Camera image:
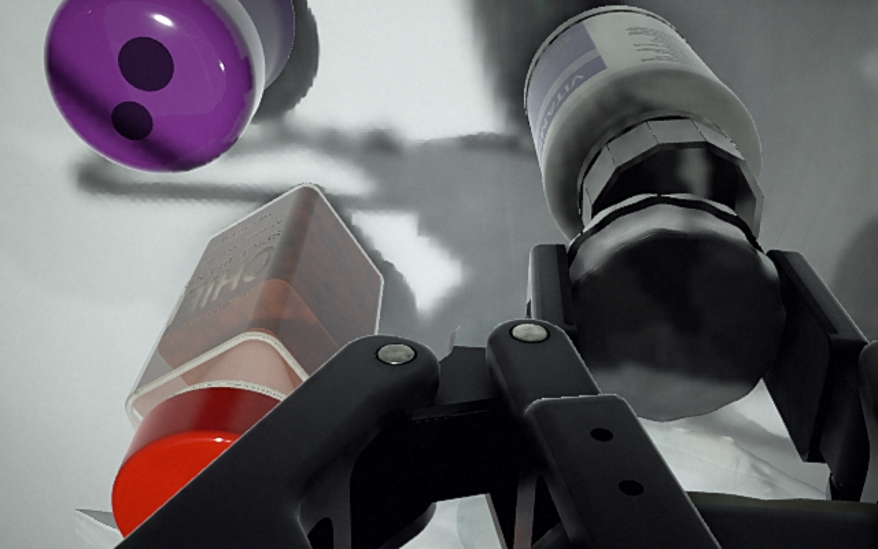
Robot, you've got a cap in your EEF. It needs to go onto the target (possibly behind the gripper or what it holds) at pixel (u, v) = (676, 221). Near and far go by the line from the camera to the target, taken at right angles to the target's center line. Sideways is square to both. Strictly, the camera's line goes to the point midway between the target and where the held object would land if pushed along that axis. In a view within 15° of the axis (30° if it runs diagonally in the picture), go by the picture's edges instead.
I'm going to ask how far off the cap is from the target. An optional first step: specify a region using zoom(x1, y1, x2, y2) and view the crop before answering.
zoom(440, 90, 790, 440)
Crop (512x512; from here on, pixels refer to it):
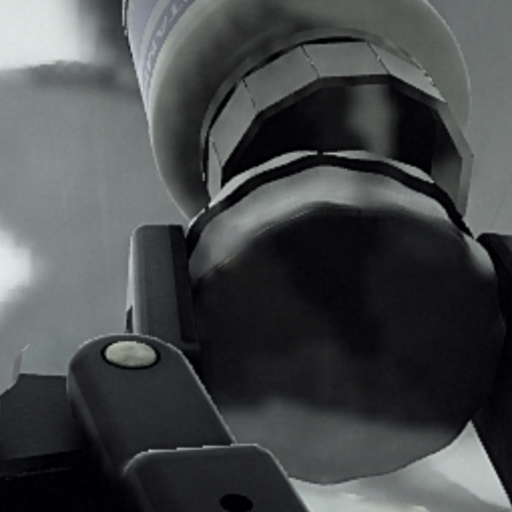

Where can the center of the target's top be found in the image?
(345, 192)

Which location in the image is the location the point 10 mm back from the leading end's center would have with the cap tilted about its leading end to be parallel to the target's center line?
(338, 336)

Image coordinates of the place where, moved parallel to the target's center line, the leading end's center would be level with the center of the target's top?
(302, 249)

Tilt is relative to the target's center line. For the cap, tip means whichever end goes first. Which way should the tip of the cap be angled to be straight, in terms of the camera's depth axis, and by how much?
Toward the camera, 5°

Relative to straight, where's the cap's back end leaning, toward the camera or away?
It's leaning toward the camera.

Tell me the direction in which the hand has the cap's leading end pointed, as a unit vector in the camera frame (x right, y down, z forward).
[0.06, -0.43, 0.90]

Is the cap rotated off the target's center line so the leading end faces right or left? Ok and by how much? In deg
Right, 1°

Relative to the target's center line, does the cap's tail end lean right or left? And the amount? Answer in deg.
Left, 1°

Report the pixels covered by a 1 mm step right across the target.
7.8

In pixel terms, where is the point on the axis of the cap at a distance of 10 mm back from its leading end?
(334, 331)

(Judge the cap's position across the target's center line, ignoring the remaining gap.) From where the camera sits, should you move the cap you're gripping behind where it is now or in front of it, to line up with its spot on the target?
In front

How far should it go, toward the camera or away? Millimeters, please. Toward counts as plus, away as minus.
+5 mm

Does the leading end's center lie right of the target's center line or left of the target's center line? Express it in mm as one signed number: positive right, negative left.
-8

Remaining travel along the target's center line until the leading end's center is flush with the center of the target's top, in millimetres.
12 mm
